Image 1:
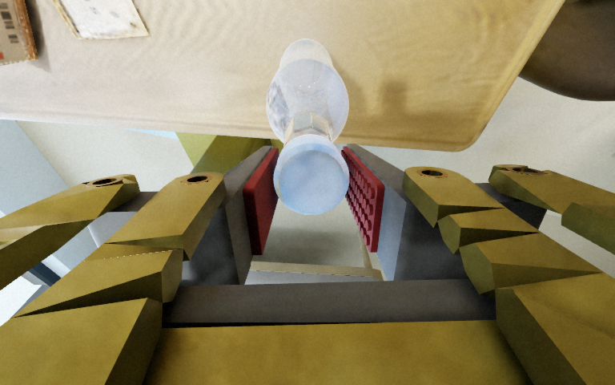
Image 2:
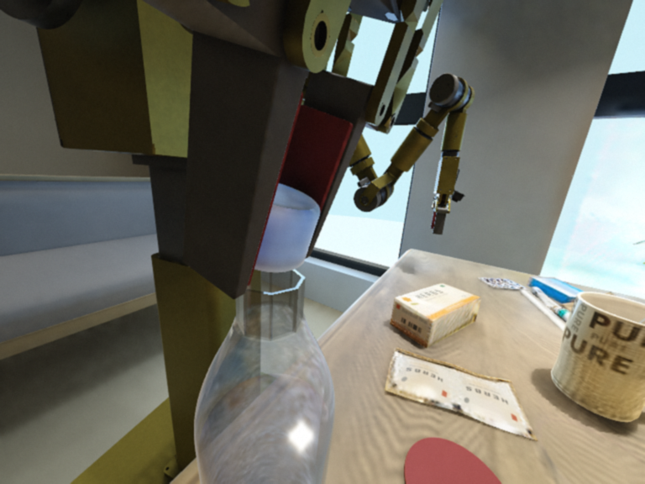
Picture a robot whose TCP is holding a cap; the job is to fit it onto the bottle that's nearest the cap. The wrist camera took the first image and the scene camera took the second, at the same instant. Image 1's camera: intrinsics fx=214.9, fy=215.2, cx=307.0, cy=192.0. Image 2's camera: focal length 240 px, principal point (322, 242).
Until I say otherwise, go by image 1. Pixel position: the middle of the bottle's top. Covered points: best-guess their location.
(309, 149)
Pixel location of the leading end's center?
(309, 167)
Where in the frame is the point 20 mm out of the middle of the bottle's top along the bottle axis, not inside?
(309, 171)
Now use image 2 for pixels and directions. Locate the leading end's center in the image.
(264, 248)
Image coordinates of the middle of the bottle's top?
(271, 277)
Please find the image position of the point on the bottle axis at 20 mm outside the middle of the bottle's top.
(272, 227)
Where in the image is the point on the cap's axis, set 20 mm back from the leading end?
(277, 200)
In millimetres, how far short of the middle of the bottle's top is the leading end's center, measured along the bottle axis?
11.3 mm
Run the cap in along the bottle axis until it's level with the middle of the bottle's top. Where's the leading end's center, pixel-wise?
(263, 276)
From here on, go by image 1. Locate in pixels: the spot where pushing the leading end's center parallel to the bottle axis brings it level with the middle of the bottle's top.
(309, 155)
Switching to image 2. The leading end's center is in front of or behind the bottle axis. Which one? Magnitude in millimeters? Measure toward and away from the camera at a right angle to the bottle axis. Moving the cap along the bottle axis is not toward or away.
behind, 1.8 mm
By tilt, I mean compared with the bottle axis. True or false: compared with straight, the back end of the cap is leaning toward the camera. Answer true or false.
true
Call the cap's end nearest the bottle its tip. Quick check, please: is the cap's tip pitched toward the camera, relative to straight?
No
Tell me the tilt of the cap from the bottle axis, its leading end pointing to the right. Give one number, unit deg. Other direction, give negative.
-13
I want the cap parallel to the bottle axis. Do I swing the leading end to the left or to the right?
right
